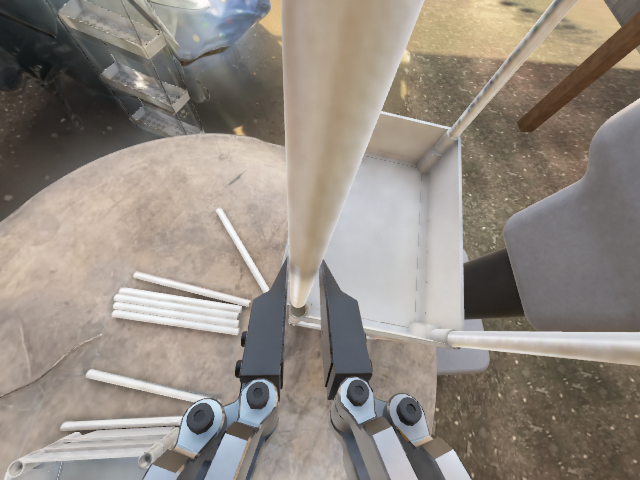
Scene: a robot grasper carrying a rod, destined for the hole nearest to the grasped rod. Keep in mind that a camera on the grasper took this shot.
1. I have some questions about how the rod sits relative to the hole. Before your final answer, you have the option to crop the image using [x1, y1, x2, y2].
[240, 260, 340, 360]
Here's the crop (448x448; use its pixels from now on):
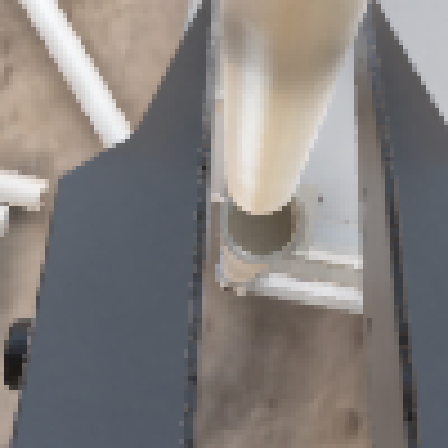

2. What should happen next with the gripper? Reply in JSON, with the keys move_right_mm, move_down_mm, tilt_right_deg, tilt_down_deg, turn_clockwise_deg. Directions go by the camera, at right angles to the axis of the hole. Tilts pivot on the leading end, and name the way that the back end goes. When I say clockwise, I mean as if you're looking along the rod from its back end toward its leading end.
{"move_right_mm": 0.8, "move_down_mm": 7.5, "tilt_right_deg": 1, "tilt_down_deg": 2, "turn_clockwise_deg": 0}

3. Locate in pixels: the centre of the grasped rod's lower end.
(261, 178)

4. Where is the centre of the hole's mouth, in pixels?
(263, 220)

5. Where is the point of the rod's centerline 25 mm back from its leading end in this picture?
(265, 158)

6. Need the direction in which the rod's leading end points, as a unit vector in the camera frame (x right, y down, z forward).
[-0.10, 0.36, 0.93]

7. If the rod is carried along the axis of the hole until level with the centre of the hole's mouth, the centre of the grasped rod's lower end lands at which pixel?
(260, 183)

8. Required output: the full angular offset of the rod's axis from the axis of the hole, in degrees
2
